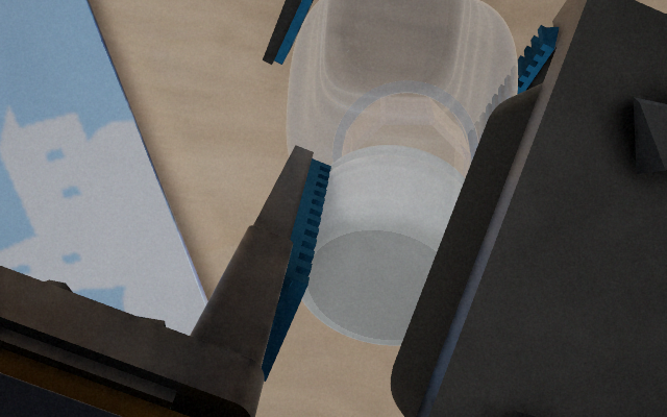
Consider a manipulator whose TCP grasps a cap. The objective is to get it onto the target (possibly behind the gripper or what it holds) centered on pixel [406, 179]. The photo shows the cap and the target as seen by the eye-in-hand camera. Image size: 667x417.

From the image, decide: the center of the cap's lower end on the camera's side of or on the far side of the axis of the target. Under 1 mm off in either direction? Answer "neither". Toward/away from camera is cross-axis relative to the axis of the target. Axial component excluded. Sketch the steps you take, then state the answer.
Leading end at [395, 209], target at [406, 179]
Gap along the axis ≈ 10.5 mm
Pushed straight on, it lands at [394, 190]
Its miss has a component of 10.1 px away from the camera
Scale that way ≈ 4.63 px/mm
Offset = 10.1 / 4.63 = 2.2 mm
Final answer: Far side
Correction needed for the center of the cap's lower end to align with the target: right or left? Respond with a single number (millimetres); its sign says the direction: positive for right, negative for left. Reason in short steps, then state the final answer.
Leading end at [395, 209], target at [406, 179]
Gap along the axis ≈ 10.5 mm
Pushed straight on, it lands at [394, 190]
Its miss has a component of 12.7 px left
Scale that way ≈ 4.93 px/mm
Offset = 12.7 / 4.93 = 2.6 mm
Final answer: 2.6
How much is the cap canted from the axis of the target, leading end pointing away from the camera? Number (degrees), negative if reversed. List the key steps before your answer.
If it were straight, the cap would be seen about 21° from end-on
It's seen about 39° from end-on
Its back end leans 39 - 21 = 18° away from the camera, so its leading end points towards the camera
Final answer: -18
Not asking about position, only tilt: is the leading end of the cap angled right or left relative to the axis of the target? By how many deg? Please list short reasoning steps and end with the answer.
Leading end at [395, 209]
20 mm back along its center line: [382, 281]
If it were straight, that would be at [398, 251]
The difference has a component of 18.0 px left
At about 5.87 px/mm, that's 18.0 / 5.87 = 3.1 mm
Its back end leans asin(3.1 / 20) = 9° that way, so its leading end points right
Final answer: Right, 9°
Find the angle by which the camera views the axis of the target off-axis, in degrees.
19°
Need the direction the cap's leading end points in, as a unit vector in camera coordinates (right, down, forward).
[0.17, -0.62, 0.76]
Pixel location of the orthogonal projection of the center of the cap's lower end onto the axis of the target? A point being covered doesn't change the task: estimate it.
[408, 197]
